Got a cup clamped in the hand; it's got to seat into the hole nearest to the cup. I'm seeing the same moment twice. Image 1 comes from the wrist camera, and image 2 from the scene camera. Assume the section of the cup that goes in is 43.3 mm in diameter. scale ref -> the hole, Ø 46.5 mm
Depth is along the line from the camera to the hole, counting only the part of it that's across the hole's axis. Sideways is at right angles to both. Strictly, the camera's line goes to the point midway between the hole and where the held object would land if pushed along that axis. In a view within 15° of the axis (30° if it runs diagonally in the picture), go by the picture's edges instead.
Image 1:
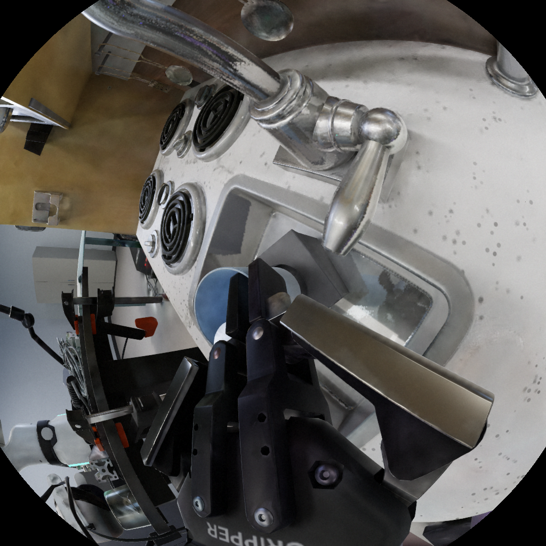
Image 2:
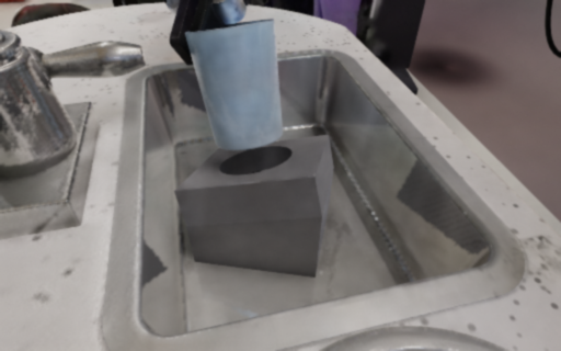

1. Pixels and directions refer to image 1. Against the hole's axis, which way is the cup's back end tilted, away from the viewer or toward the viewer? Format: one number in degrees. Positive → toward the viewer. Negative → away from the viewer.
-4
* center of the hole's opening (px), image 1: (280, 291)
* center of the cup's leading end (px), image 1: (275, 293)
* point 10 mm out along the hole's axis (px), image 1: (276, 293)
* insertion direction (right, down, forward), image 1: [0.33, -0.05, 0.94]
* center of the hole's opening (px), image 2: (255, 159)
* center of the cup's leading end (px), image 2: (249, 138)
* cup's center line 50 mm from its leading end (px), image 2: (234, 54)
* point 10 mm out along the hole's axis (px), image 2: (251, 144)
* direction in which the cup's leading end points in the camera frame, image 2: [0.13, 0.90, 0.41]
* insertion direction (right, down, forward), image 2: [0.20, 0.91, 0.37]
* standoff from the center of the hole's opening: 13.9 mm
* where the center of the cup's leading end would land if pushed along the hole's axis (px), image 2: (254, 159)
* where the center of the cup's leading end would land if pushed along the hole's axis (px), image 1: (280, 291)

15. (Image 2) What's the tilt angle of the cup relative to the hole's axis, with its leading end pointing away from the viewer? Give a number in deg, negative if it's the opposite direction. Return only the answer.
3

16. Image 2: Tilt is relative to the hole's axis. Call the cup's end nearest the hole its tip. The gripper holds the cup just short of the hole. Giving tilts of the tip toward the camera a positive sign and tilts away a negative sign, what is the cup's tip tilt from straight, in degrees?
-3°
